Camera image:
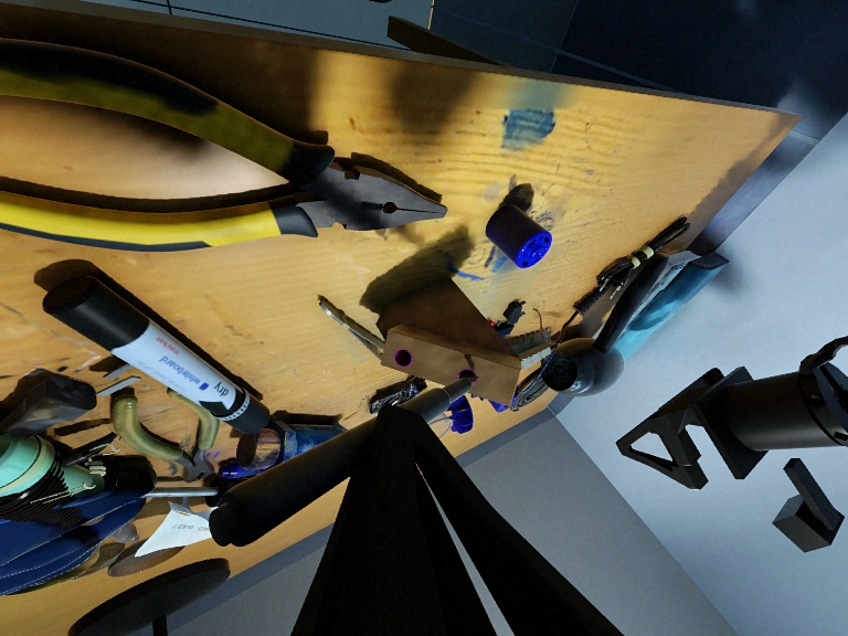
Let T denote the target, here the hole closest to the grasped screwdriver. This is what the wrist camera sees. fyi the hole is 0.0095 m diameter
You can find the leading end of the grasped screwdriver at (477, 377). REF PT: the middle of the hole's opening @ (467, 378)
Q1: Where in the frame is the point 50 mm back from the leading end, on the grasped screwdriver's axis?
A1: (435, 401)
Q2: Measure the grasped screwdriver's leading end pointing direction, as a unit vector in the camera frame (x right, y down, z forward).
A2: [0.47, -0.03, 0.88]
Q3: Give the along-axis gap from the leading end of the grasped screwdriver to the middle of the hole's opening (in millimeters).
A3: 2.1 mm
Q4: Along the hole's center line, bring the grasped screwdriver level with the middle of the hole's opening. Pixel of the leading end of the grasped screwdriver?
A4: (477, 376)
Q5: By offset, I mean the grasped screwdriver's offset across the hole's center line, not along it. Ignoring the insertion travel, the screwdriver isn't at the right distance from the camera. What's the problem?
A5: It's too close to the camera.
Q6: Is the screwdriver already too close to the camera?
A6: Yes
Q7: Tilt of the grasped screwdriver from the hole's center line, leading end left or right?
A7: Right
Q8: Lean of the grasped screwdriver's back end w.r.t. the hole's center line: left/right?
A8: Left
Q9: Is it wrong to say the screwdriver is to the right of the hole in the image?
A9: No
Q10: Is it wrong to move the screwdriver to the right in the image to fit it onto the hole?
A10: Yes
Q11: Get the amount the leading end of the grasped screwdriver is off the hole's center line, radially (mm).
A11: 5.6 mm
